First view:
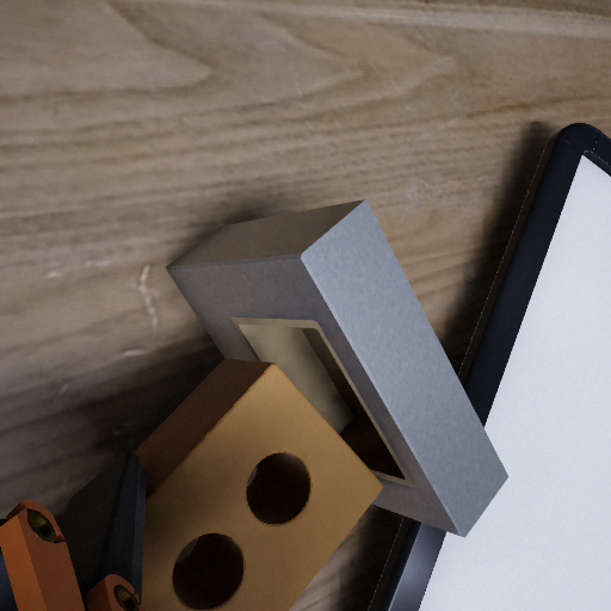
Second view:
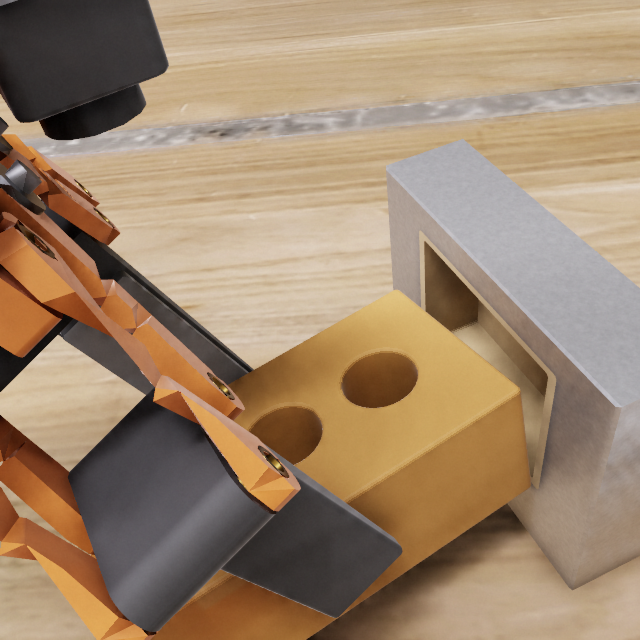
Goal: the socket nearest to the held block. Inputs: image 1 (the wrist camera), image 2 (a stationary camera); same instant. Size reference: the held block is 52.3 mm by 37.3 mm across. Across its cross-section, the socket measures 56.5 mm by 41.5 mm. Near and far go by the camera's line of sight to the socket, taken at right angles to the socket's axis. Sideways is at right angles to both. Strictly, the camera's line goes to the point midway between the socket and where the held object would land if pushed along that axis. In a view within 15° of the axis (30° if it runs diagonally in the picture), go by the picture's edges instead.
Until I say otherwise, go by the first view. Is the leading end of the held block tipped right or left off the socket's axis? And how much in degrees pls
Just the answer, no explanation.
3° left
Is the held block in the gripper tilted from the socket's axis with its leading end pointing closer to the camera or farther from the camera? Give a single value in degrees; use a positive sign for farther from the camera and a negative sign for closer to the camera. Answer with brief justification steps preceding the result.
If it were straight, the held block would be seen about 69° from end-on
It's seen about 76° from end-on
Its rear end leans 76 - 69 = 7° farther from the camera, so its leading end points closer to the camera
=> -7
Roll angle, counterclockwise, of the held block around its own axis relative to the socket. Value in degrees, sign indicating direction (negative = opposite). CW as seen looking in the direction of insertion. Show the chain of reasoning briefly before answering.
Across its leading end, its midline runs from [248, 358] to [352, 474]
Matched to the socket, that would run from [253, 358] to [347, 472]
So it's rolled about 7° counterclockwise
=> 7
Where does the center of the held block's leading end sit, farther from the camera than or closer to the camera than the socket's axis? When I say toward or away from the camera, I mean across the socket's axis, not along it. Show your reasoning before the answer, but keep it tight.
The first view: leading end at [302, 418], socket at [319, 399]
The second view: leading end at [462, 382], socket at [477, 356]
Let g be the gap along the axis, d the offset away from the first view's camera, and s the offset to the right in the first view
s ≈ 0.4 mm
In the first view it looks 7.7 mm out along the axis: 0.92 g + 0.4 d = 7.7
In the second view it looks 5.0 mm across the axis (down is positive): 0.93 d + 0.38 s = 5.0
Solving: g = 6.1 mm, d = 5.2 mm
=> farther
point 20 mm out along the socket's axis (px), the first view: [275, 444]
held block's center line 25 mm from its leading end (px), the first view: [248, 481]
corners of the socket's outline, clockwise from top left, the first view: [237, 324], [316, 328], [406, 480], [321, 454]
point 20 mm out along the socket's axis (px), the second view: [411, 384]
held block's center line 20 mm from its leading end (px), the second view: [401, 420]
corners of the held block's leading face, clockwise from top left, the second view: [396, 286], [523, 388], [534, 486], [418, 378]
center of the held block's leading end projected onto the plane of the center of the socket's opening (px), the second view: [482, 374]
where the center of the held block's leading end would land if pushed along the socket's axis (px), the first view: [315, 405]
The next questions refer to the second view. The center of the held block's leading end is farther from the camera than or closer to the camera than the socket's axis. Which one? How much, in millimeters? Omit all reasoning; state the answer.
1.7 mm farther
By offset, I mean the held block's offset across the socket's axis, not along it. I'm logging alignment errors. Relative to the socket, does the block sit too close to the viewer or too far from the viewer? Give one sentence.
It sits too far from the viewer.
